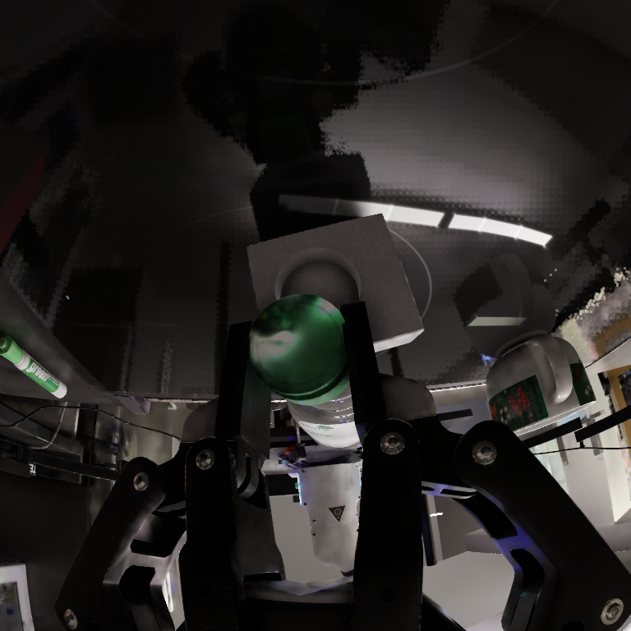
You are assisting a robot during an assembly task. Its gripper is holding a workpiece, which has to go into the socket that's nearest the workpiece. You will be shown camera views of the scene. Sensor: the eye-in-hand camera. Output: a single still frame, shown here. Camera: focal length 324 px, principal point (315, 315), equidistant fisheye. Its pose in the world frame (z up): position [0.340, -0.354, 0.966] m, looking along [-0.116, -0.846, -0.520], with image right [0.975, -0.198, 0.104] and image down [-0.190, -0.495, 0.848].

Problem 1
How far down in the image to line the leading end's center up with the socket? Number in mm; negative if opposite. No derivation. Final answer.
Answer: -27.7

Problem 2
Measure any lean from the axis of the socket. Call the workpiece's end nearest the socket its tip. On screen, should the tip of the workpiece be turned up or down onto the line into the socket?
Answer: up

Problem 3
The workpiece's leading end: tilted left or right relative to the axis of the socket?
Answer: right

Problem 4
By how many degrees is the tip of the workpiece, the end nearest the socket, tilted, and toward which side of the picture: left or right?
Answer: 7° to the right

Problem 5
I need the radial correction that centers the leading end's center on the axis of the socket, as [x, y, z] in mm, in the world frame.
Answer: [6.3, 6.7, -26.2]

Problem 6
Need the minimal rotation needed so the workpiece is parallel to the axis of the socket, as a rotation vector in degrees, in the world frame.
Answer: [8, 1, -6]

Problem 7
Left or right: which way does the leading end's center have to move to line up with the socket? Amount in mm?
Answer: 2.1 mm right

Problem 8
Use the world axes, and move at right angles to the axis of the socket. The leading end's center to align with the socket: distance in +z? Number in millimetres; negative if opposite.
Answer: -26.2

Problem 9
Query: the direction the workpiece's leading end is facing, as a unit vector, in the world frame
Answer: [0.01, -0.99, -0.13]
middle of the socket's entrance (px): (317, 285)
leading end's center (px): (310, 359)
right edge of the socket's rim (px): (360, 285)
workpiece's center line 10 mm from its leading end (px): (303, 351)
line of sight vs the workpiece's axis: 19°
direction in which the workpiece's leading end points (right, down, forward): [0.19, 0.38, 0.90]
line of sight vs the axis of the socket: 21°
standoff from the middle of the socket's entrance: 4.5 mm
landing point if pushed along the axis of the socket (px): (311, 361)
